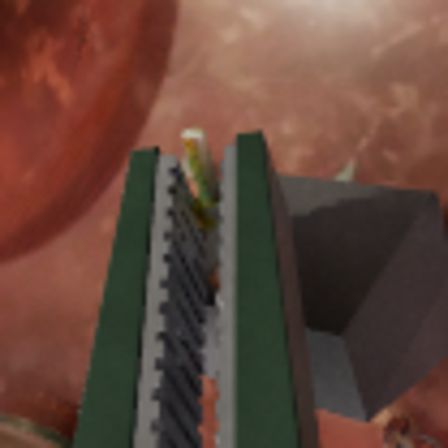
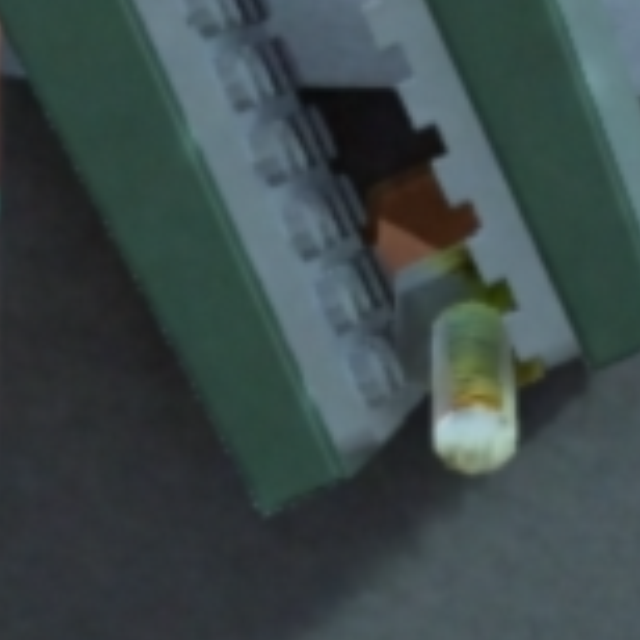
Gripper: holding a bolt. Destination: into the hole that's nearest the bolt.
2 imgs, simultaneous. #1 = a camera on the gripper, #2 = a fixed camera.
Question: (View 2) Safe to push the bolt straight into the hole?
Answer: No. Move the bolt 2 mm to the far side. Then slide it straight in.
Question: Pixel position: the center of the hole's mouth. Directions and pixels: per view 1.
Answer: [239, 274]
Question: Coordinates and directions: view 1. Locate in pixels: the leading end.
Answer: [217, 217]
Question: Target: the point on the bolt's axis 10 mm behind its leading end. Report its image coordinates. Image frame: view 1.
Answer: [201, 170]
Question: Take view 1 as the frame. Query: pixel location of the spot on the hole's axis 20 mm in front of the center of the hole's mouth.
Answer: [209, 184]
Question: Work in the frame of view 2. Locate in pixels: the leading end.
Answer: [469, 310]
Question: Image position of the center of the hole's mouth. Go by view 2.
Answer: [461, 239]
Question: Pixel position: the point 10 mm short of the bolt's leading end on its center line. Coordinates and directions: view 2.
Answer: [480, 380]
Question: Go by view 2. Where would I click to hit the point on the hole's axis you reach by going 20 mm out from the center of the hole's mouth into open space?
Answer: [490, 380]
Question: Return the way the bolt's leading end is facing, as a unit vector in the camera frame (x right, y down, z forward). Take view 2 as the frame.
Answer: [-0.01, -0.39, 0.92]
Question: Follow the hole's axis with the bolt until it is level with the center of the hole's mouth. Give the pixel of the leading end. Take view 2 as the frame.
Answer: [450, 214]
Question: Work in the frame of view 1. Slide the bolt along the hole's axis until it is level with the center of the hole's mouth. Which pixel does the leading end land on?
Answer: [238, 280]
